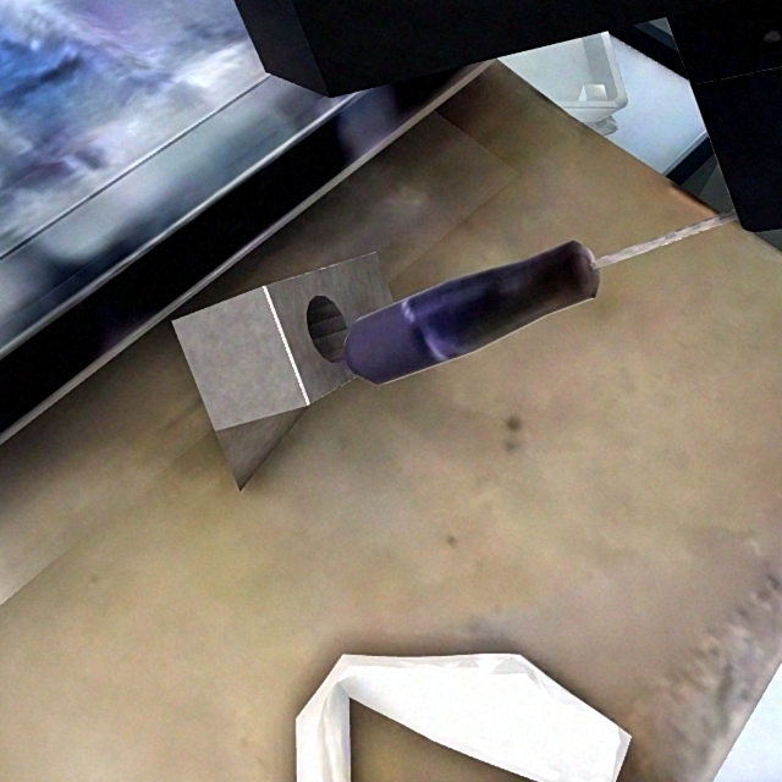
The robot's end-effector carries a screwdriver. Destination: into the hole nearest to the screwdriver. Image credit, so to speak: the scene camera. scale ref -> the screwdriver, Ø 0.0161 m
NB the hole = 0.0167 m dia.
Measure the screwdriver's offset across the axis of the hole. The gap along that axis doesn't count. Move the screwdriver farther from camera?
Yes
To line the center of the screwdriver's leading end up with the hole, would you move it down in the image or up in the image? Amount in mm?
8.1 mm up
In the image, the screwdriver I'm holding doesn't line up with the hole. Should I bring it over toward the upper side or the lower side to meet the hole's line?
upper
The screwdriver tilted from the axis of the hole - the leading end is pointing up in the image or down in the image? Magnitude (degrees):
3° down
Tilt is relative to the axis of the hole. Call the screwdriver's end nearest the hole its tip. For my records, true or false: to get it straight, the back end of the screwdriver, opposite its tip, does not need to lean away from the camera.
False
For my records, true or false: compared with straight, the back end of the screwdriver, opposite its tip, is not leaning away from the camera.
True
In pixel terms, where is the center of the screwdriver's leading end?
(356, 357)
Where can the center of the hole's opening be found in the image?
(328, 329)
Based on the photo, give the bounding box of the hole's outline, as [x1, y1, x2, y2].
[306, 295, 348, 362]
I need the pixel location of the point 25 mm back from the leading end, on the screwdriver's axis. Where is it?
(448, 322)
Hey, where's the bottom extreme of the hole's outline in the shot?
(339, 363)
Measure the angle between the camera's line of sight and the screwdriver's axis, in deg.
56
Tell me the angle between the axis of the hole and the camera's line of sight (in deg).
57
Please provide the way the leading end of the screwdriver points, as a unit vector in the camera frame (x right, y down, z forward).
[-0.80, 0.27, 0.53]
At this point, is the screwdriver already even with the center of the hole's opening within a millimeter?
No
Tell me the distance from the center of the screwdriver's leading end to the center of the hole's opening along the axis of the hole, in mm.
6.6
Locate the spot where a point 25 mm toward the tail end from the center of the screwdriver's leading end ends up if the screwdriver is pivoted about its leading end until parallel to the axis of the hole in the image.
(452, 328)
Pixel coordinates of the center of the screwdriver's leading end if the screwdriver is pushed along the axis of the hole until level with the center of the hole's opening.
(333, 364)
